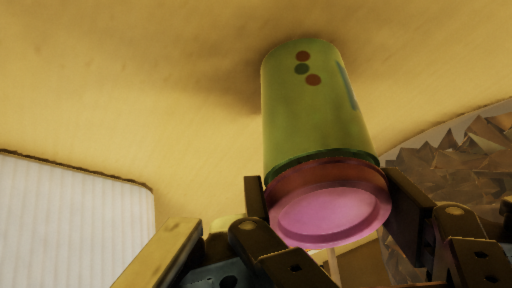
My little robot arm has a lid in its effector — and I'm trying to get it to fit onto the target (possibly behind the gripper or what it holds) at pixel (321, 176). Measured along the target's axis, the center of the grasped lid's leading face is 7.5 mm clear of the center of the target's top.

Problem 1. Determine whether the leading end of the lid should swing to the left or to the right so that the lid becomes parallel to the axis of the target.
Right
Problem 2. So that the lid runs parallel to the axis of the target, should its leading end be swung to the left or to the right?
Right
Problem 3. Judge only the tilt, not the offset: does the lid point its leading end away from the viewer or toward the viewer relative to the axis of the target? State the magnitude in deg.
Away, 12°
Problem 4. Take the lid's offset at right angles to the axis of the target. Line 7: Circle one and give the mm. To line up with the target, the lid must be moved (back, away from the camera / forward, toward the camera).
Forward, toward the camera, 3.1 mm
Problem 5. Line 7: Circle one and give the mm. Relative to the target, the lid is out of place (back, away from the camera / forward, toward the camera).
Back, away from the camera, 3.1 mm
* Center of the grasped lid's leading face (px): x=323, y=197
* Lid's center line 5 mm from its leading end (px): x=326, y=208
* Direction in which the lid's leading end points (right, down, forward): [-0.09, -0.74, 0.67]
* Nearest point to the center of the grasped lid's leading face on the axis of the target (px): x=324, y=194
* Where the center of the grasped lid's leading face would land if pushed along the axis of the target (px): x=320, y=180
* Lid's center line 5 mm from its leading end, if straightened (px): x=326, y=210
